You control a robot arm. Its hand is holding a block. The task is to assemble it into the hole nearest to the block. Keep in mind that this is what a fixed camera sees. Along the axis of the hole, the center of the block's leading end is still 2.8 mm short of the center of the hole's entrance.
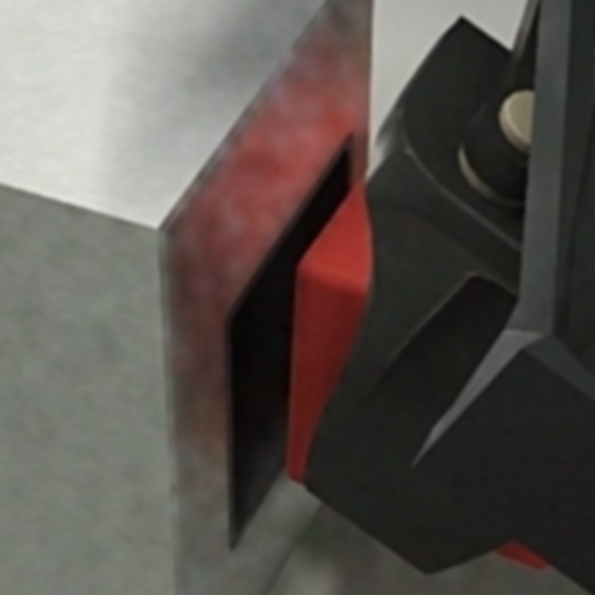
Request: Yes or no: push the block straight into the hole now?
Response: No. Twist the block 2° anticlockwise, as seen from its back end. Shift the block 7.6 mm toward the bottom of the picture and 7.6 mm nearer to the camera. Then push it straight in.
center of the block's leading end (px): x=343, y=295
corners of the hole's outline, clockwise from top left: x=348, y=143, x=343, y=357, x=234, y=538, x=229, y=321
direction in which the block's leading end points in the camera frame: [-0.91, -0.29, 0.30]
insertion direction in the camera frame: [-0.92, -0.26, 0.30]
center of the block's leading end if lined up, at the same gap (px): x=311, y=347
